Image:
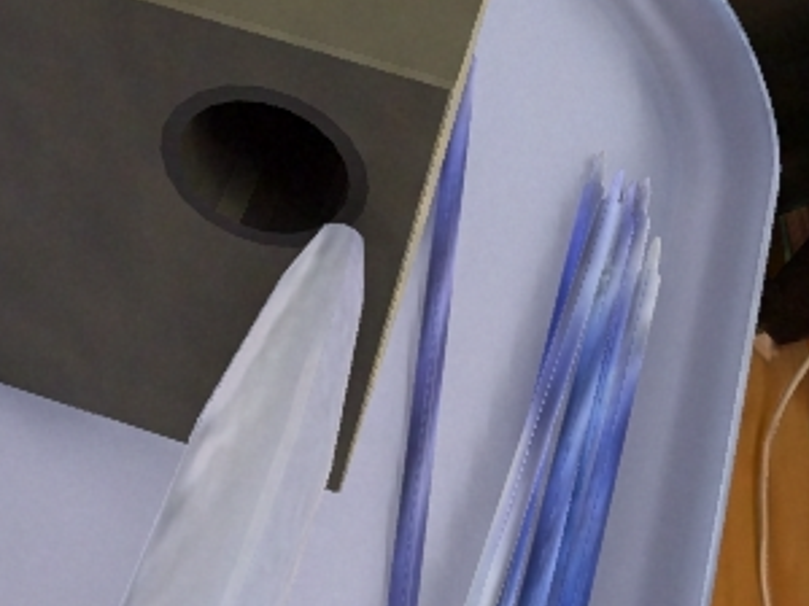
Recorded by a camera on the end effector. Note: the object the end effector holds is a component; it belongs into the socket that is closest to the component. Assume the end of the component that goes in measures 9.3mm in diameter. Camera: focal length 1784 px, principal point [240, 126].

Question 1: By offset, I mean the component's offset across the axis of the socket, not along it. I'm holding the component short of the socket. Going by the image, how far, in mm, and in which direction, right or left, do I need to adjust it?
7.0 mm, left
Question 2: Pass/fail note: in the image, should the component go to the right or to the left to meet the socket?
To the left
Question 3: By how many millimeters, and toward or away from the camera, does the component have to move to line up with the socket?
2.9 mm toward the camera.
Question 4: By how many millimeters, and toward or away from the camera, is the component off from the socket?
2.9 mm away from the camera.
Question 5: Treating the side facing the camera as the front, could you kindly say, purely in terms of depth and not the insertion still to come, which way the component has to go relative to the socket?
Toward the front
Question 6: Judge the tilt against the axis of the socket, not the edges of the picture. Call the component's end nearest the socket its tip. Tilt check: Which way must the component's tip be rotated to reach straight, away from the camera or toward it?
The tip must be rotated 8° away from the camera.
